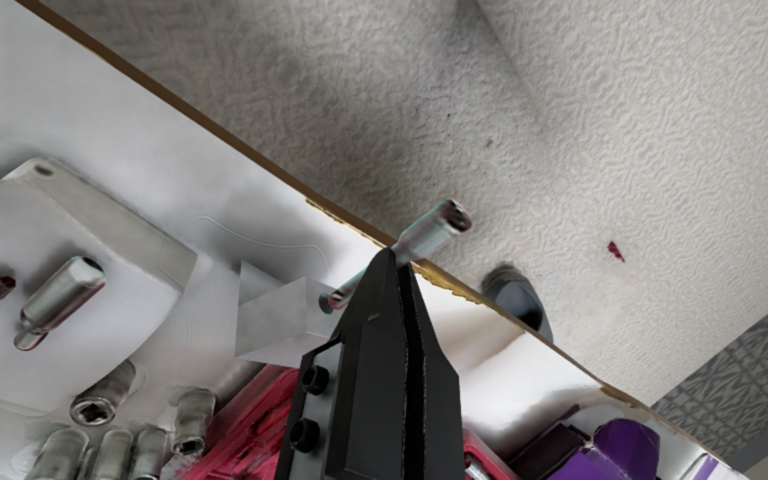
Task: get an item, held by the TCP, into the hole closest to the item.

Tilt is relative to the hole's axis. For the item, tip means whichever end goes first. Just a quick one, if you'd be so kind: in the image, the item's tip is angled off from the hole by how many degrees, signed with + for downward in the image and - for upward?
+11.2°

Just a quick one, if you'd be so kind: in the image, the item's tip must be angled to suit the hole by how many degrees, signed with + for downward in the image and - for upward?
-11.2°

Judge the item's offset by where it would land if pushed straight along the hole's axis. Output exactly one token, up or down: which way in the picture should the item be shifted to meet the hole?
up

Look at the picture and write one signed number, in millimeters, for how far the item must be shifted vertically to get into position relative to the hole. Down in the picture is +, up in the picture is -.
-0.7 mm

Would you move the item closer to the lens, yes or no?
No

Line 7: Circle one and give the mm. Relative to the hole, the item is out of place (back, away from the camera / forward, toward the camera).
Forward, toward the camera, 3.6 mm
